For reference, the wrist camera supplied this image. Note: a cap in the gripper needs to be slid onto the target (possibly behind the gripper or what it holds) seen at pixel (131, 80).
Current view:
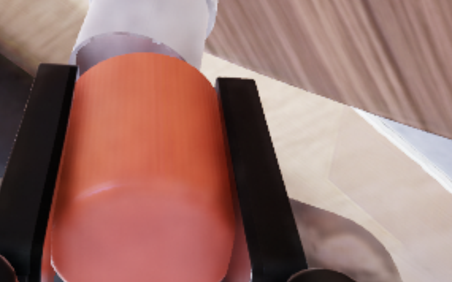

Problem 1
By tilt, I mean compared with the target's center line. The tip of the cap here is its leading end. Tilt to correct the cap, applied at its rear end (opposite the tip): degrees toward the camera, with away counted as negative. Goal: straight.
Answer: -9°
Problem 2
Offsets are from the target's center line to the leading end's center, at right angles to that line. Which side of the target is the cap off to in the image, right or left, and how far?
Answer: Right, 3.4 mm
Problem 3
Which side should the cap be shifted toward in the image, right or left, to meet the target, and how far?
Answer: Left, 3.4 mm
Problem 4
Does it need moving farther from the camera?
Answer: No.
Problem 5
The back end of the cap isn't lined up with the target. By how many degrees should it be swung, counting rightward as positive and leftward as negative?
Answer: -10°
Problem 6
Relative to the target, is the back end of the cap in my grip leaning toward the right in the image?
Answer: Yes
